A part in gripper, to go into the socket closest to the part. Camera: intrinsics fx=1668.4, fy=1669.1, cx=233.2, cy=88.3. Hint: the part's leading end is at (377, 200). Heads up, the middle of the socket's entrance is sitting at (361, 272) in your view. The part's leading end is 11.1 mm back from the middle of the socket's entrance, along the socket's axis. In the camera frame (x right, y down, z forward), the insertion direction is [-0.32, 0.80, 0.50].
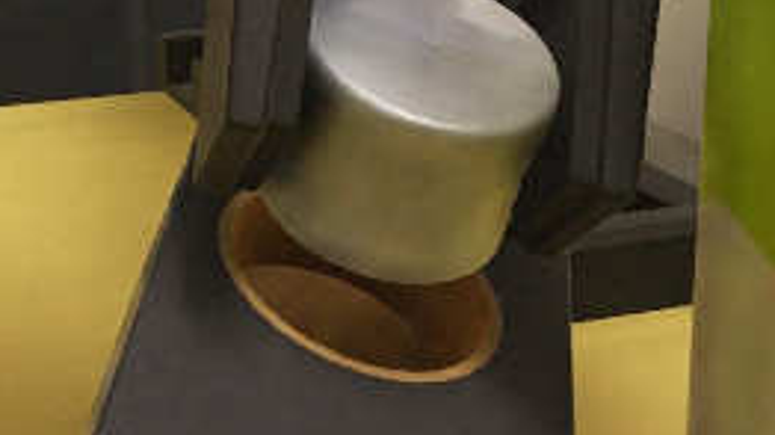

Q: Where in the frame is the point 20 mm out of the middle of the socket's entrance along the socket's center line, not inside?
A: (426, 138)
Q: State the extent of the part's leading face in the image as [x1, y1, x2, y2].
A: [253, 120, 499, 291]
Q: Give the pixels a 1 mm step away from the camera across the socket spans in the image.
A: 4.8
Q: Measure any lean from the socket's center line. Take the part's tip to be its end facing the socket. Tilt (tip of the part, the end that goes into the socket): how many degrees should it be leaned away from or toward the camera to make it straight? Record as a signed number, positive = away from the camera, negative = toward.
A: -6°
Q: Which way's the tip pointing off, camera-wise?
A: Away from the camera.
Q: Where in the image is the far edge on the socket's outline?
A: (392, 207)
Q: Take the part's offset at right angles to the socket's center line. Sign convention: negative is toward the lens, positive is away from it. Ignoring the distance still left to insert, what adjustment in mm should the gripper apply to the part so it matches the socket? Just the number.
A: 2.0
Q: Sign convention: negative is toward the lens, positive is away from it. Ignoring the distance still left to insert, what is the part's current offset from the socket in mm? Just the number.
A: -2.0
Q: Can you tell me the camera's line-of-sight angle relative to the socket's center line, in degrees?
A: 56°
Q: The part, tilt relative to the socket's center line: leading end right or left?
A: right
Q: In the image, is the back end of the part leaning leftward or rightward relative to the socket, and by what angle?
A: Leftward, 4°
